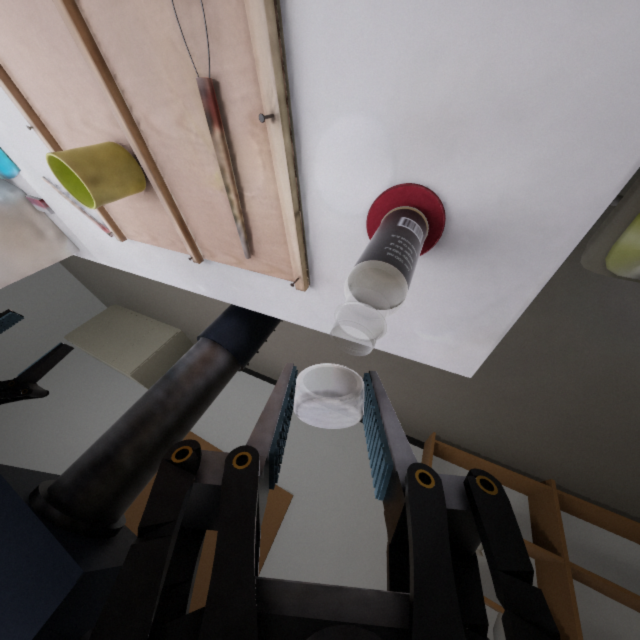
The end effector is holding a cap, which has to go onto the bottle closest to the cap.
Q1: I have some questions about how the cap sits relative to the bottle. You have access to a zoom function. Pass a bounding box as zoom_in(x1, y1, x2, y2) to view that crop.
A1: zoom_in(270, 290, 410, 430)
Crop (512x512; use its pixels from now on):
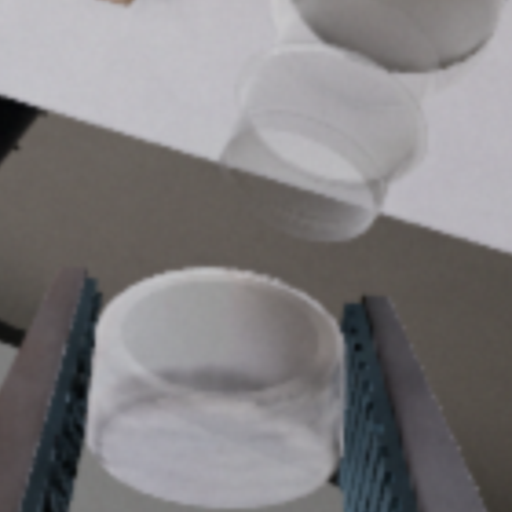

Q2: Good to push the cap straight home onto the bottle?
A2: Not yet. Swing the cap's tail end 19 degrees left and 11 degrees to the far side, pivoting on its leading end. Move the cap 0.5 mm right and 1.7 mm to the near side. Then slide it straight on.
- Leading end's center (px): (219, 341)
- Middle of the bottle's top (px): (300, 177)
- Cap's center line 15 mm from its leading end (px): (214, 423)
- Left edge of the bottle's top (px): (223, 140)
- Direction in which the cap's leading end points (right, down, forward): [0.09, -0.66, 0.75]
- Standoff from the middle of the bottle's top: 37.8 mm
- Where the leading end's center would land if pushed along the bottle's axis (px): (295, 180)
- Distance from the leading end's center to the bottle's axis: 1.8 mm
